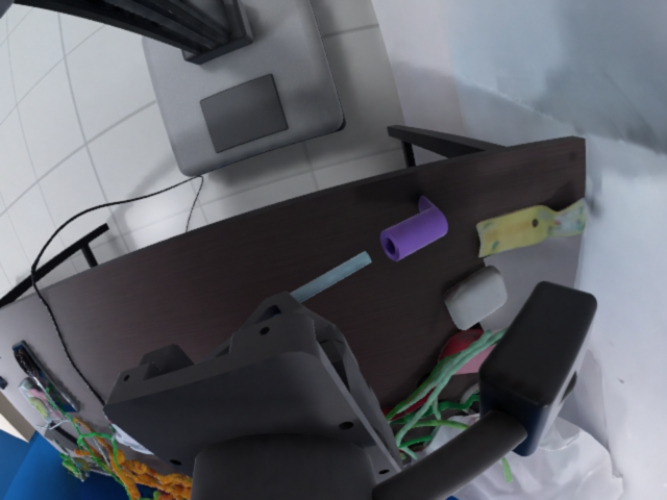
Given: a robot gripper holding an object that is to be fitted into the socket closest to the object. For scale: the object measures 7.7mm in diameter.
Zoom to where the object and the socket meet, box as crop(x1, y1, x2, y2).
crop(310, 190, 420, 300)
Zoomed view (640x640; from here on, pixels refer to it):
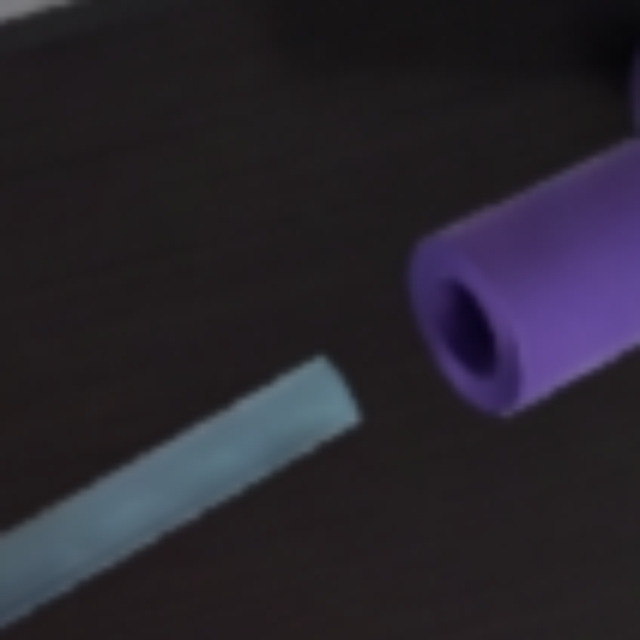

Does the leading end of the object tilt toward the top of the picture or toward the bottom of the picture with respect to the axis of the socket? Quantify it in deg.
Up, 3°

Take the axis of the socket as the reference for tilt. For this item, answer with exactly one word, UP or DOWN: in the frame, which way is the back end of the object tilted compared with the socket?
DOWN

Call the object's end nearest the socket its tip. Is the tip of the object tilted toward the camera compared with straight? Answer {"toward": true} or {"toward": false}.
{"toward": true}

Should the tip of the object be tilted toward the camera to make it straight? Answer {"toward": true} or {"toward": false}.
{"toward": false}
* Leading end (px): (336, 390)
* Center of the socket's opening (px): (464, 327)
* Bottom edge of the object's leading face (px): (355, 423)
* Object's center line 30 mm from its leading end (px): (78, 537)
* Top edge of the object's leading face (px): (317, 356)
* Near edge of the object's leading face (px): (346, 385)
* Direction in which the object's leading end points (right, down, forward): [0.86, -0.48, 0.19]
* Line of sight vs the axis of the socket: 64°
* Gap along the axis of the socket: 1.57 cm
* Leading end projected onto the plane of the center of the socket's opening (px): (461, 327)
